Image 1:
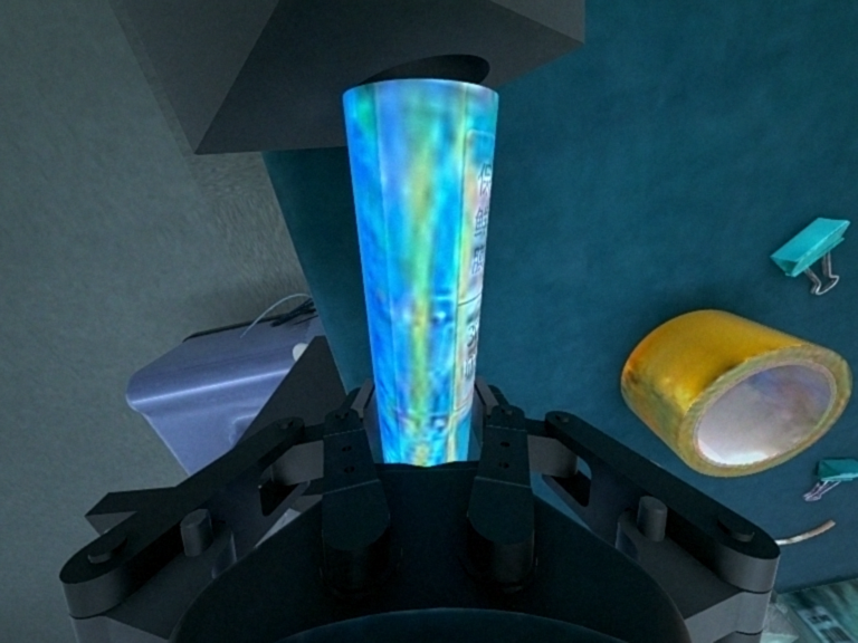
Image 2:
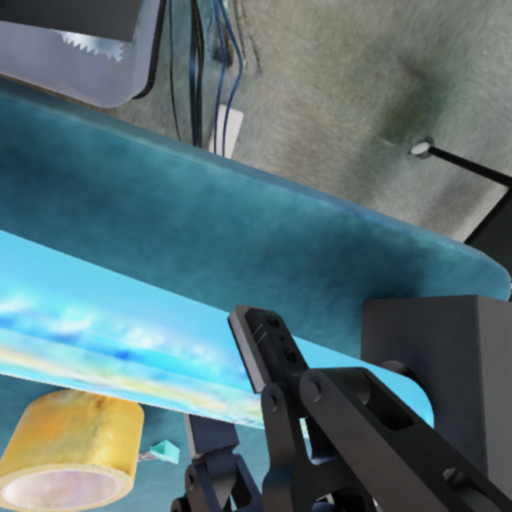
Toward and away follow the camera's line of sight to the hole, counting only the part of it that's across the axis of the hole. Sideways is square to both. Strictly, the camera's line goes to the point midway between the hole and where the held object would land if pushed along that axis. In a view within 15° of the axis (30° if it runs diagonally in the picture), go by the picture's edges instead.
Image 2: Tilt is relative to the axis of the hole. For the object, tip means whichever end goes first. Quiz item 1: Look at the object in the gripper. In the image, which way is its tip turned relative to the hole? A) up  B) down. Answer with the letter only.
B

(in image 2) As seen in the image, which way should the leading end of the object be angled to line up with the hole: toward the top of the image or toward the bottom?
top

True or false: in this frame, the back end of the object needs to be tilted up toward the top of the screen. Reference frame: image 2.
False

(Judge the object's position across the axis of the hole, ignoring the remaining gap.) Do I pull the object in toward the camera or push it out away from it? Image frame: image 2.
Push it out away from the camera, 4 mm.

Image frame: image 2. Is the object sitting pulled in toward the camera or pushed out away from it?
Pulled in toward the camera, 4 mm.

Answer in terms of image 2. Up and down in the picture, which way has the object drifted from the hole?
Down

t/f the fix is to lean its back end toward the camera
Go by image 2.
false
